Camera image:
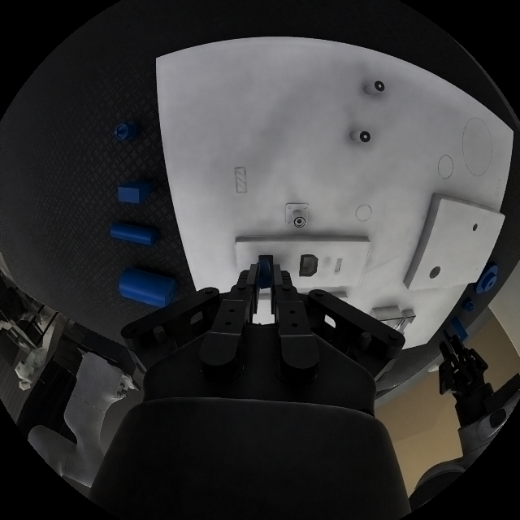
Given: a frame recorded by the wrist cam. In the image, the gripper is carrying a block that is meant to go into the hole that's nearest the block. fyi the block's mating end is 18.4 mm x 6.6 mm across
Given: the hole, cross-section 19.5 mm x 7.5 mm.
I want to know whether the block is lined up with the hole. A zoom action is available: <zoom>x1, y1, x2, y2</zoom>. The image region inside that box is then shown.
<zoom>210, 220, 310, 320</zoom>
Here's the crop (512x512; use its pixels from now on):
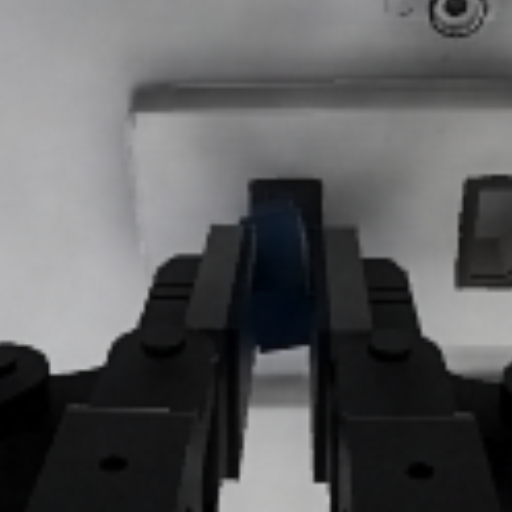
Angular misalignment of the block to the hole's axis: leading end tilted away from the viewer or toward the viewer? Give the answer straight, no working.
Away
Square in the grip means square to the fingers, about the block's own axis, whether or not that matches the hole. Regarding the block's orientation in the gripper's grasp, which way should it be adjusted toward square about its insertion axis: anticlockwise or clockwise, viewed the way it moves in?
Clockwise
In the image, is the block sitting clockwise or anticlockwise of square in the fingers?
anticlockwise
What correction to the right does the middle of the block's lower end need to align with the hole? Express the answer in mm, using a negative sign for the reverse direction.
0
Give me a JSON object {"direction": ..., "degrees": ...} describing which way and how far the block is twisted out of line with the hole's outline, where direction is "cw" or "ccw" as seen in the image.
{"direction": "ccw", "degrees": 11}
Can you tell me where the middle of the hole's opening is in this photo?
[287, 239]
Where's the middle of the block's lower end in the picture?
[284, 251]
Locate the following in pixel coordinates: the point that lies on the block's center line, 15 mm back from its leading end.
[282, 288]
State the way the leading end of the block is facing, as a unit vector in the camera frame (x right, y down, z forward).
[0.04, -0.33, 0.94]
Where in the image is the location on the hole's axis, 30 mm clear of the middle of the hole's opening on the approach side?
[282, 361]
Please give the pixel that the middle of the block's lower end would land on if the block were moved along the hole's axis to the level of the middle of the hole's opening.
[284, 239]
